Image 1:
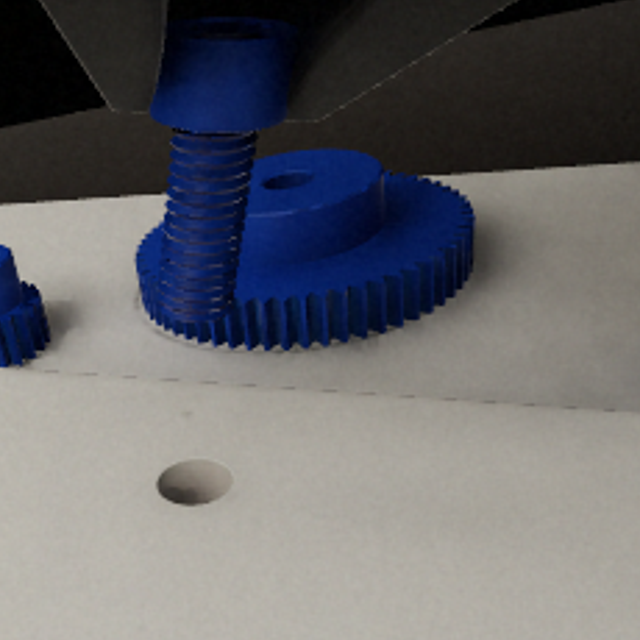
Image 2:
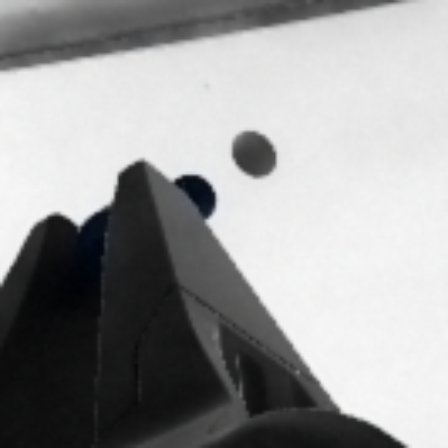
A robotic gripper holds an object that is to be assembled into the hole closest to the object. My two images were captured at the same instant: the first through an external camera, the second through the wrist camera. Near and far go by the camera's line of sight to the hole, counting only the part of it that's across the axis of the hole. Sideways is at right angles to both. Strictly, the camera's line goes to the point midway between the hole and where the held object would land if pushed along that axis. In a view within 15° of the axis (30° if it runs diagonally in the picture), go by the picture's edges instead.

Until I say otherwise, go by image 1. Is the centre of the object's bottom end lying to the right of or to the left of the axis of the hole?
right
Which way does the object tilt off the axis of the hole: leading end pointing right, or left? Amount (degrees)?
left, 14°
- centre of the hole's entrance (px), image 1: (194, 480)
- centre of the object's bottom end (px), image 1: (193, 305)
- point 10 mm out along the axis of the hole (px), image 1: (183, 414)
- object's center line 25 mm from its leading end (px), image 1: (222, 64)
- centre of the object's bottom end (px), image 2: (193, 197)
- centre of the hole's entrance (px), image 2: (253, 154)
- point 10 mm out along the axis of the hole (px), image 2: (225, 175)
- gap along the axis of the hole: 24 mm
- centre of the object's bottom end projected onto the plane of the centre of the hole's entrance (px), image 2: (263, 145)
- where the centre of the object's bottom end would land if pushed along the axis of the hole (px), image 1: (219, 476)
